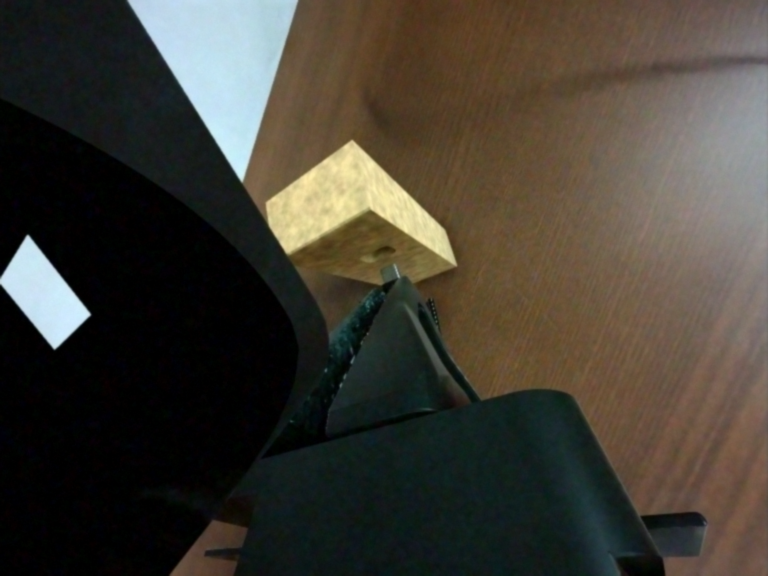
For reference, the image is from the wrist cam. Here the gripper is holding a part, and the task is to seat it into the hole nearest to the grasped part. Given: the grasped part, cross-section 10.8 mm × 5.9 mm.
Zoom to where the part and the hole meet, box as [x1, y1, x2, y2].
[310, 220, 410, 320]
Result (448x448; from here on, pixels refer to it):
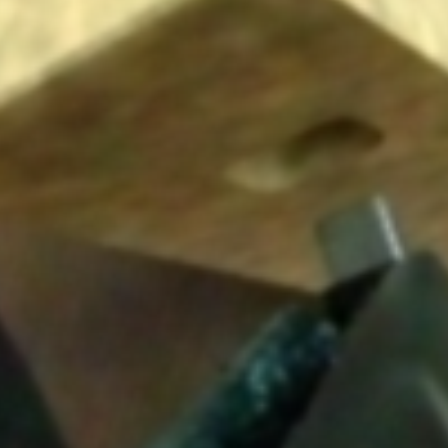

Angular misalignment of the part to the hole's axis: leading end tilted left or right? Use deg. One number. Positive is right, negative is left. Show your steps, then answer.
Leading end at (348, 211)
10 mm back along its center line: (381, 299)
If it were straight, that would be at (373, 303)
The difference has a component of 8.3 px right
At about 10.07 px/mm, that's 8.3 / 10.07 = 0.8 mm
Its tail end leans asin(0.8 / 10) = 5° that way, so its leading end points left
So: -5

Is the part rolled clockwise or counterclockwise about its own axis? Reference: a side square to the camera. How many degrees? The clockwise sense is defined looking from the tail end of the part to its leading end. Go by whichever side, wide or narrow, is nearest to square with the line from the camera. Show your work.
Across its leading end, its midline runs from (312, 226) to (386, 195)
Square to the camera, that would run from (311, 225) to (386, 197)
So it's rolled about 7° counterclockwise
So: Counterclockwise, 7 deg

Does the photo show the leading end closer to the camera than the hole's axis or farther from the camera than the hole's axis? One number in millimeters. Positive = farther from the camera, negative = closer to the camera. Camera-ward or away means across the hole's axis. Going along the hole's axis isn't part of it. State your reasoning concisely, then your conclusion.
Leading end at (348, 211), hole at (304, 156)
Gap along the axis ≈ 7.2 mm
Pushed straight in, it lands at (331, 147)
Its miss has a component of 1.7 px closer to the camera
Scale that way ≈ 3.59 px/mm
Offset = 1.7 / 3.59 = 0.5 mm
So: -0.5

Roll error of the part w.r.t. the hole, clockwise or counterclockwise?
Clockwise

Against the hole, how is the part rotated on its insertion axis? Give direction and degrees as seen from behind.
Clockwise 16°

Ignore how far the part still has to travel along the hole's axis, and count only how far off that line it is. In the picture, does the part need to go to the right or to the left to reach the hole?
It needs to go to the left.

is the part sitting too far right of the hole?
yes

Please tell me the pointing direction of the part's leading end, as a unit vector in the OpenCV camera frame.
[-0.32, -0.90, 0.30]

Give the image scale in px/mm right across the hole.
9.7

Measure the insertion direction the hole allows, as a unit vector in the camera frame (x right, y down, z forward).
[-0.24, -0.94, 0.25]
